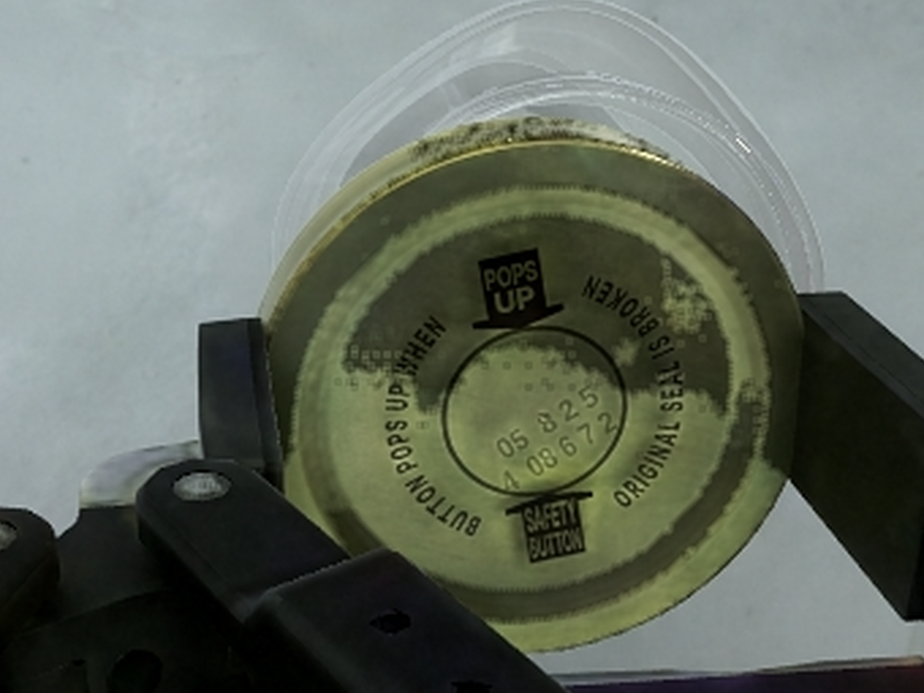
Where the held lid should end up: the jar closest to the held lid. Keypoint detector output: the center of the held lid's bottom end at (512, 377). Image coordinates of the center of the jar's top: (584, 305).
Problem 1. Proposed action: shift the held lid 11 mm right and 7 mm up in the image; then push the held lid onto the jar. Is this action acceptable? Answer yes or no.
No. Tilt the held lid's tail end 8° left and 12° up in the image, pivoting on its leading end. Then make that move, and slide it straight on.
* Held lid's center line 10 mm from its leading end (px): (531, 411)
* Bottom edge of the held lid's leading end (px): (495, 611)
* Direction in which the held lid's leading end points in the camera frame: [-0.04, -0.31, 0.95]
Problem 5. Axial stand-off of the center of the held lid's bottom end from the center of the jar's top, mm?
Hard to tell from nearly end-on: about 2 to 22 mm. A look from the side would settle it.
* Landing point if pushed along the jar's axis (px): (501, 357)
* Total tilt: 14°
